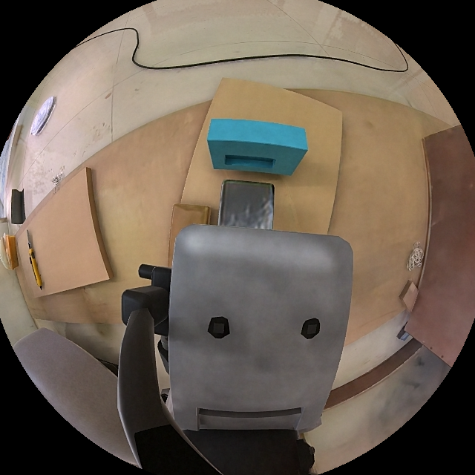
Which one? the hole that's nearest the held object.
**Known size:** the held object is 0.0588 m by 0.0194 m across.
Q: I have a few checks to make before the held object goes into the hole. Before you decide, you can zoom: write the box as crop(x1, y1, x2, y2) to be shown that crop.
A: crop(200, 130, 300, 230)
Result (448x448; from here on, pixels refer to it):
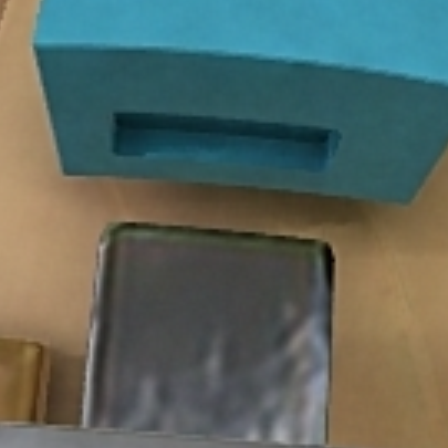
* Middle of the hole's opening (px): [222, 141]
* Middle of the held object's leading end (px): [217, 239]
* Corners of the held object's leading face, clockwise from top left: [104, 218], [332, 239], [319, 262], [109, 243]
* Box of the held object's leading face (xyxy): [104, 218, 332, 262]
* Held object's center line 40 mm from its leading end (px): [206, 390]
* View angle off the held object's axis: 68°
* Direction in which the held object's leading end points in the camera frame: [0.08, -0.99, 0.07]
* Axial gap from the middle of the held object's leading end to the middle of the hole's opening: 33 mm
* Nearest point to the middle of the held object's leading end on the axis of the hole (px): [217, 246]
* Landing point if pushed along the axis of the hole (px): [222, 134]
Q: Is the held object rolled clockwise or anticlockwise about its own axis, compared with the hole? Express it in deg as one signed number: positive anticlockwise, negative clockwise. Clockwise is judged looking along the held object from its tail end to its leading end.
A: 0
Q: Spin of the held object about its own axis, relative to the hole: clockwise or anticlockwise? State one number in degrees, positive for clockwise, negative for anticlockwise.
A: 0
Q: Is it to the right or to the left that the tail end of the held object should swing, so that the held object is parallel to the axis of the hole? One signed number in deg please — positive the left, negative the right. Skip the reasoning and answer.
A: -1
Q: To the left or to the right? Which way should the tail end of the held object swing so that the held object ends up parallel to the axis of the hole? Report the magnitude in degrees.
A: Right, 1°
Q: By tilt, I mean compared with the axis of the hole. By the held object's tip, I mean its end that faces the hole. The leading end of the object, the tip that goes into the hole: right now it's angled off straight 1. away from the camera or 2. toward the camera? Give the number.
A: 2
